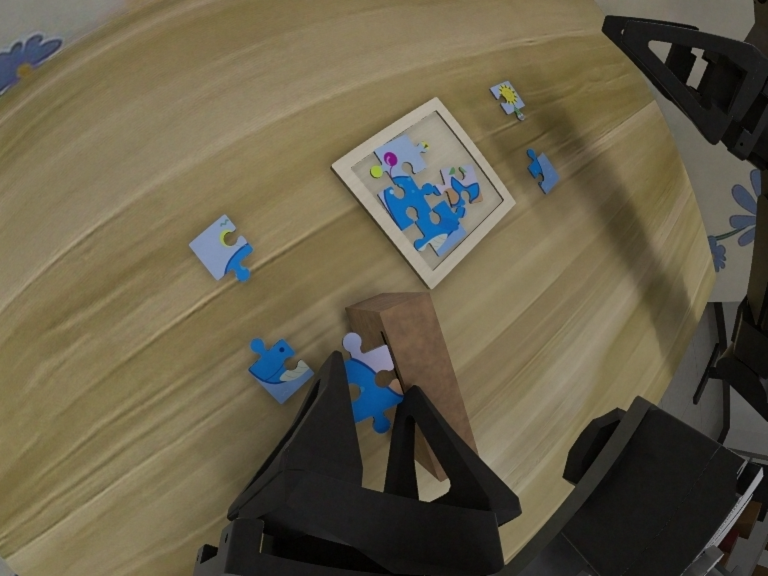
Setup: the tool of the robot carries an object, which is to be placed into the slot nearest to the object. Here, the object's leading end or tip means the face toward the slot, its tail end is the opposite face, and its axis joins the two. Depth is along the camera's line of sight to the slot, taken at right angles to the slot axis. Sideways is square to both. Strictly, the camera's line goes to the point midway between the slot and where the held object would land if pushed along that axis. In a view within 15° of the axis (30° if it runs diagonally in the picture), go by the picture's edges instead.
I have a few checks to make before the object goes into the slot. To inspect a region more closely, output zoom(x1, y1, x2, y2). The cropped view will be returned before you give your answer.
zoom(250, 270, 470, 490)
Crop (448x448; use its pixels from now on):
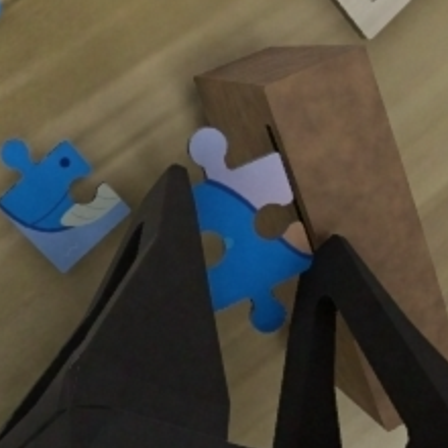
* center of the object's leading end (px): (295, 209)
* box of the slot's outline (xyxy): [264, 124, 338, 315]
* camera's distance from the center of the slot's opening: 18.4 cm
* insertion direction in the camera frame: [0.88, -0.34, 0.34]
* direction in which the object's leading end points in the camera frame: [0.88, -0.32, 0.35]
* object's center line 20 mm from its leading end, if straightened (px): (219, 244)
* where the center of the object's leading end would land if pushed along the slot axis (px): (306, 204)

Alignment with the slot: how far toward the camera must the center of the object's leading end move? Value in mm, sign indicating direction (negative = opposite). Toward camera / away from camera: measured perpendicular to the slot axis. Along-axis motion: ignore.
-10.2

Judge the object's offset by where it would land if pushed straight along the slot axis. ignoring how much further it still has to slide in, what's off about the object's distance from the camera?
it's too close
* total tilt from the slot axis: 1 degree
